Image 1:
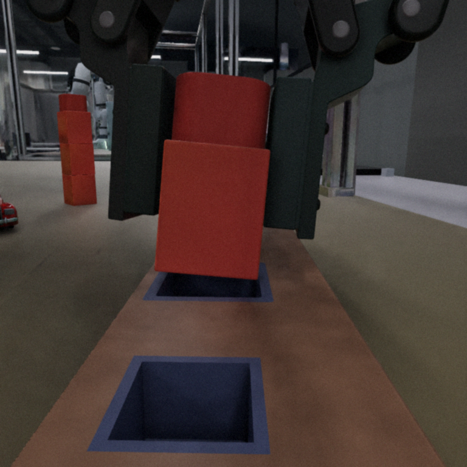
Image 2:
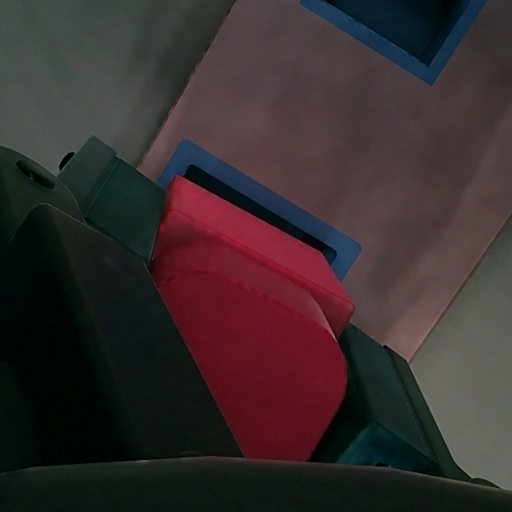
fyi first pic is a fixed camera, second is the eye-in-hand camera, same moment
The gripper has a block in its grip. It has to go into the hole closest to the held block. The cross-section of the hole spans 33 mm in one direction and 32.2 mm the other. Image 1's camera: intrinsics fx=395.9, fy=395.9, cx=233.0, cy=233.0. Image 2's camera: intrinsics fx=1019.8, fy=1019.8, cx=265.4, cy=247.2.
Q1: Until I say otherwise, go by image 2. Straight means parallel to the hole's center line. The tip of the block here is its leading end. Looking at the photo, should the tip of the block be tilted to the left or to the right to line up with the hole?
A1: To the right.
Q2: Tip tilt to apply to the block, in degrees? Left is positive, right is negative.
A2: -6°
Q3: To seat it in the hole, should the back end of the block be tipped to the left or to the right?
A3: left
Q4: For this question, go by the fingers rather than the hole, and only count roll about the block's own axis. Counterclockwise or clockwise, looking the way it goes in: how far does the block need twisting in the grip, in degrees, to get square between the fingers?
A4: clockwise, 7 degrees
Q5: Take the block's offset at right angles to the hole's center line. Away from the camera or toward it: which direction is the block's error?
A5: Away from the camera.
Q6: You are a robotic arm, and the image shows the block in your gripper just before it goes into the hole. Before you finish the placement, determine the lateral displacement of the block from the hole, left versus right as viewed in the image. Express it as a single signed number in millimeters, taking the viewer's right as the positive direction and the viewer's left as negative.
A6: -1.4 mm
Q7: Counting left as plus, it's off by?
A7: 1.4 mm
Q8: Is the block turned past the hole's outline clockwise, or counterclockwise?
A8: counterclockwise
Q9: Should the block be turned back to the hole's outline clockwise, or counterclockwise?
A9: clockwise
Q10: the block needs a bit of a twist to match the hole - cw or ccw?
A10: cw
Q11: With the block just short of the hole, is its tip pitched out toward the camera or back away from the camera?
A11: Back away from the camera
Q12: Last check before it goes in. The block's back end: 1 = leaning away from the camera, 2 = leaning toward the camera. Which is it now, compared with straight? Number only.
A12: 2
